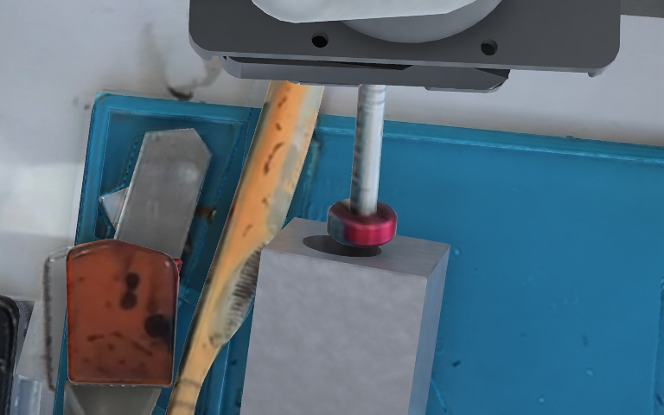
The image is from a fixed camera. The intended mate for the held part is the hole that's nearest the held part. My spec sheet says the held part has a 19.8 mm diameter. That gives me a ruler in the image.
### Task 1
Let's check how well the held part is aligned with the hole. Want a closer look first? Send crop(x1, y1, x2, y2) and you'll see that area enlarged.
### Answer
crop(220, 80, 490, 350)
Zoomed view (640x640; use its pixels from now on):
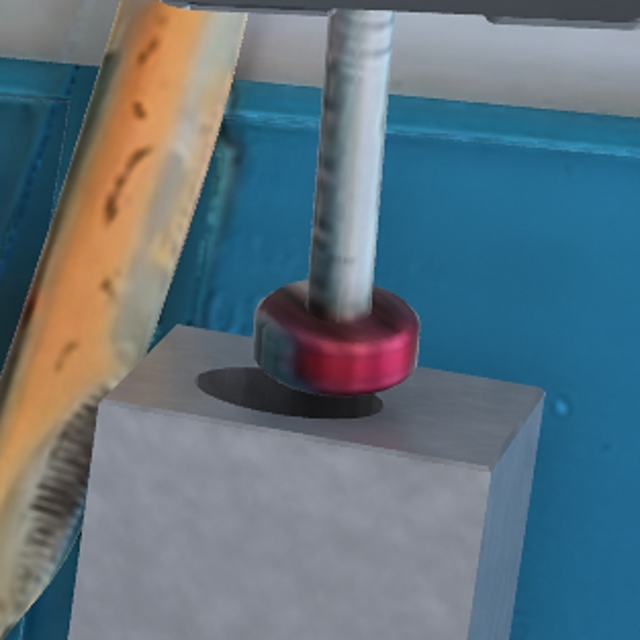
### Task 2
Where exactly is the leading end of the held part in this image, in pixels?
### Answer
(334, 363)
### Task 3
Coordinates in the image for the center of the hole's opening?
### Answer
(289, 393)
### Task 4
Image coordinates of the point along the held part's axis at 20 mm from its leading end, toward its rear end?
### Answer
(345, 212)
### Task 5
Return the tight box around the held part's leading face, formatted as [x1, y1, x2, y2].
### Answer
[251, 327, 416, 400]
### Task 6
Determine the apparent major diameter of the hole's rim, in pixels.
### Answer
192 px
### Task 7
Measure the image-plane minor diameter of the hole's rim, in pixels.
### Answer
45 px
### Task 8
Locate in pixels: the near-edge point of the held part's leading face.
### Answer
(330, 400)
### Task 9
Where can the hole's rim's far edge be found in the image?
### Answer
(292, 371)
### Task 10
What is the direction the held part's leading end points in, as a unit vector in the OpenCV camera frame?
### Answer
[-0.07, 0.90, 0.43]
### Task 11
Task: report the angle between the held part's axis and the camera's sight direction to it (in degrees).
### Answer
64.1°
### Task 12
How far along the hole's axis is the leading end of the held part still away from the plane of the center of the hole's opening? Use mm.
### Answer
3.9 mm
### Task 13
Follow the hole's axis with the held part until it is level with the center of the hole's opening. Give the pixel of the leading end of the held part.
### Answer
(329, 394)
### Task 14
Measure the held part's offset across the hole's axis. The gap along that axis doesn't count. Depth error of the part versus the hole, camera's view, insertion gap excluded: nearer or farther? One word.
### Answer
farther
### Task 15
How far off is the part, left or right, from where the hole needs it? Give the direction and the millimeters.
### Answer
4.8 mm right
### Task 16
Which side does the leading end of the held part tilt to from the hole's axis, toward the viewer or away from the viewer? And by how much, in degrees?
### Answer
Away, 12.7°
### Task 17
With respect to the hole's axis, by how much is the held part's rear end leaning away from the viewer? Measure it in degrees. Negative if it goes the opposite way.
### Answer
-12.7
